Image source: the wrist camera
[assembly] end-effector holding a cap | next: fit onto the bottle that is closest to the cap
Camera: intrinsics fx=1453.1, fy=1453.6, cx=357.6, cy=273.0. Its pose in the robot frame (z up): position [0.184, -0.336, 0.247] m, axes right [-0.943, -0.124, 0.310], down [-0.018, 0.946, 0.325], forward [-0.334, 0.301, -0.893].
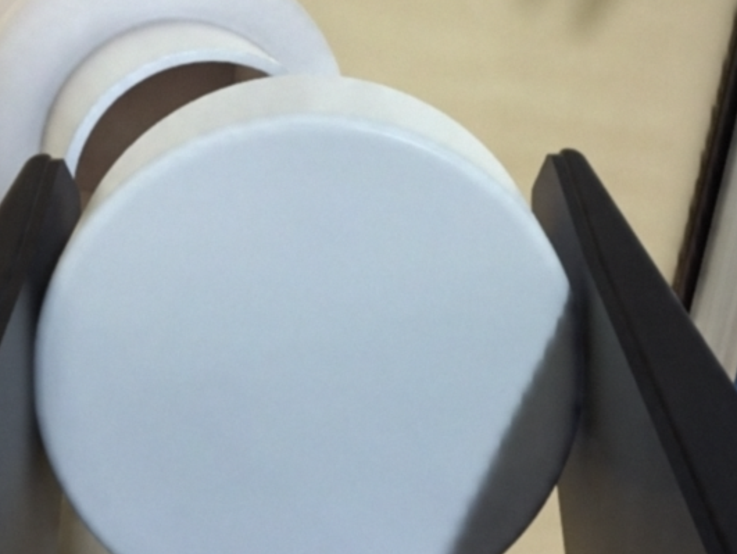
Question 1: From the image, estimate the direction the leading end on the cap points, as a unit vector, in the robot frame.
[-0.27, 0.02, -0.96]
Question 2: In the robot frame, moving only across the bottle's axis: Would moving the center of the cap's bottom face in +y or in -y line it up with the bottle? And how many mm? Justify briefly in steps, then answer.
Move right ≈ -0.5 mm, along [-0.99, -0.13, 0.00]
Move down in the image ≈ -0.1 mm, along [-0.13, 0.99, 0.00]
y: -0.5 × -0.13 + -0.1 × 0.99 = 0.0 mm
Answer: 0.0 mm
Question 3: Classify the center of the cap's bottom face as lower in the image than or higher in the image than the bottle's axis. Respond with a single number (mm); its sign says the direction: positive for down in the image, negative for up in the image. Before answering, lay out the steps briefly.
Leading end at (308,316), bottle at (208,194)
Gap along the axis ≈ 39.7 mm
Pushed straight on, it lands at (212,195)
Its miss has a component of 0.8 px down in the image
Scale that way ≈ 8.3 px/mm
Offset = 0.8 / 8.3 = 0.1 mm
Answer: +0.1
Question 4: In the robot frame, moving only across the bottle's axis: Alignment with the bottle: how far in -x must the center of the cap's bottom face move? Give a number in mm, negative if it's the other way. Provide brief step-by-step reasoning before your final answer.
Move right ≈ -0.5 mm, along [-0.99, -0.13, 0.00]
Move down in the image ≈ -0.1 mm, along [-0.13, 0.99, 0.00]
x: -0.5 × -0.99 + -0.1 × -0.13 = 0.5 mm
Answer: -0.5
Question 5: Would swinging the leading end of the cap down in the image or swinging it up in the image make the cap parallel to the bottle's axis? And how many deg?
up, 3 degrees
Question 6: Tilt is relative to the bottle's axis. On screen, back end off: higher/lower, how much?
Higher, 3°
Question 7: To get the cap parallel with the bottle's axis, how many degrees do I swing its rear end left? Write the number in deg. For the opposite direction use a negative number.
-16
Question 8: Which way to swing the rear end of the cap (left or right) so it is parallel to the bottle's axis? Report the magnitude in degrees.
right, 16 degrees
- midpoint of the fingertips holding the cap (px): (295,169)
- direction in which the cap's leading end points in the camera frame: [-0.04, -0.29, 0.96]
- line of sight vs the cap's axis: 18 degrees
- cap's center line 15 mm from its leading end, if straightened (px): (359,380)
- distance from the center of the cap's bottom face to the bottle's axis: 0.5 mm
